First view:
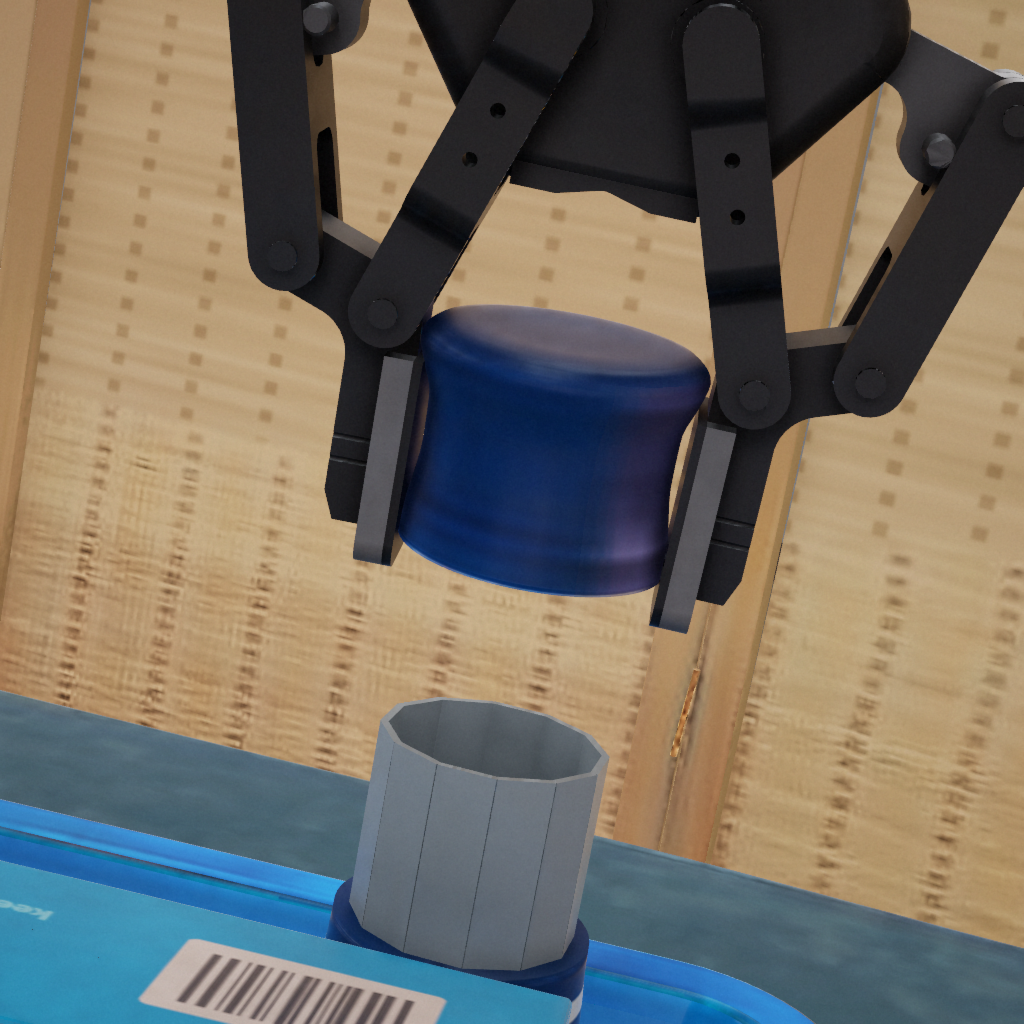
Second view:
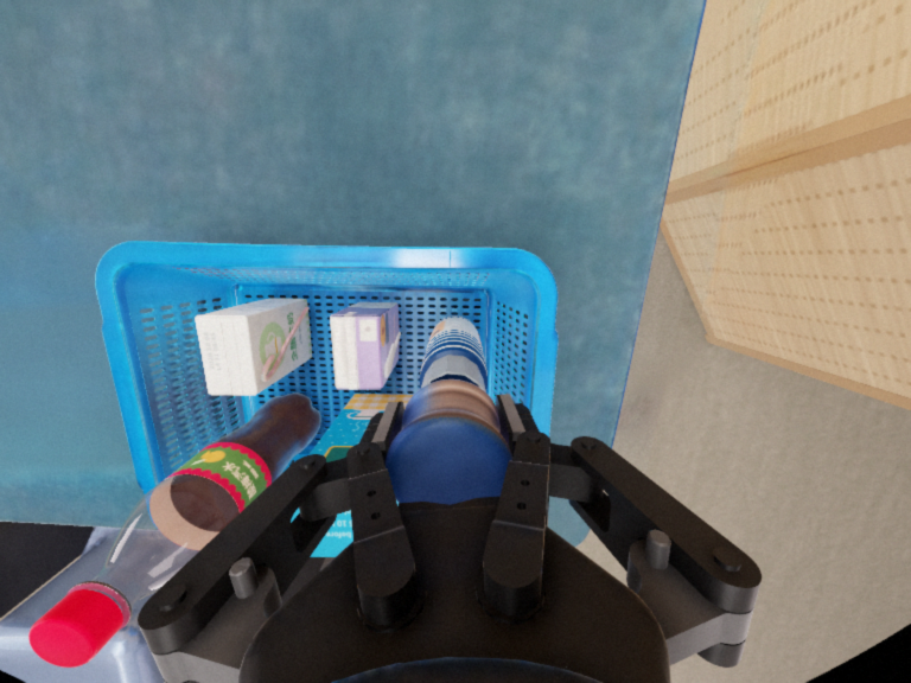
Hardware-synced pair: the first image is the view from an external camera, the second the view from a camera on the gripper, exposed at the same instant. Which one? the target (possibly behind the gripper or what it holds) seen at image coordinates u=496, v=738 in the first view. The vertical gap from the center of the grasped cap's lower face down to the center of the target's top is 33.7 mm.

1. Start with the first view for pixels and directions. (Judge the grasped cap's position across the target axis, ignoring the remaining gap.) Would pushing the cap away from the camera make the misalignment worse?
Yes
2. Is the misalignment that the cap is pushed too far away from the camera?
Yes
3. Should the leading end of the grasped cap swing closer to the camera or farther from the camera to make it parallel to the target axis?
Closer
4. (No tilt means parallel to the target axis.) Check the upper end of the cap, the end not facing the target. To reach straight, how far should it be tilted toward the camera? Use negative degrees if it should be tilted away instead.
-3°
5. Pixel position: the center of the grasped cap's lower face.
(531, 548)
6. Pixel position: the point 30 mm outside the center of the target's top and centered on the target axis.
(526, 576)
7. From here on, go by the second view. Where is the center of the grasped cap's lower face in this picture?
(451, 423)
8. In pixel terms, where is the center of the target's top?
(452, 404)
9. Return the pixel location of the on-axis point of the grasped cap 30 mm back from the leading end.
(449, 462)
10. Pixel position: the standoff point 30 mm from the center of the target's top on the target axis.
(452, 429)
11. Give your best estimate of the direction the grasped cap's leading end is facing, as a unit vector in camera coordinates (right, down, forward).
[0.01, -0.29, 0.96]
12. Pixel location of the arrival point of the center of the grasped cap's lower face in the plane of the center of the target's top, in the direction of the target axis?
(452, 396)
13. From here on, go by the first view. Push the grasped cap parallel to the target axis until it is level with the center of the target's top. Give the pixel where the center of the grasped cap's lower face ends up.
(497, 729)
